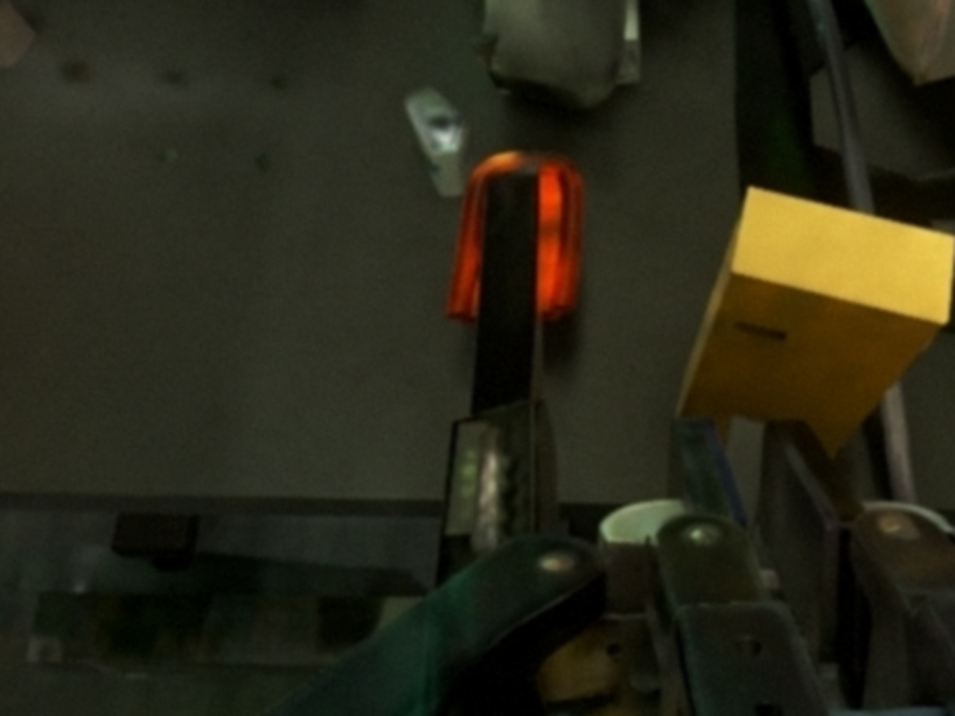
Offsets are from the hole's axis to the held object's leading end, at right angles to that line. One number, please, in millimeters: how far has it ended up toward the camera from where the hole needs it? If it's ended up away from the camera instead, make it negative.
-3.6 mm
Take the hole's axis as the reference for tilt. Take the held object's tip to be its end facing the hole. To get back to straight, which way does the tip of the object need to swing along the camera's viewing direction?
Away from the camera
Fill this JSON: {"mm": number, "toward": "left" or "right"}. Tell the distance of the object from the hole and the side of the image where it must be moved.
{"mm": 1.6, "toward": "left"}
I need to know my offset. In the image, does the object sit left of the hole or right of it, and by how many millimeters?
Right of it, 1.6 mm
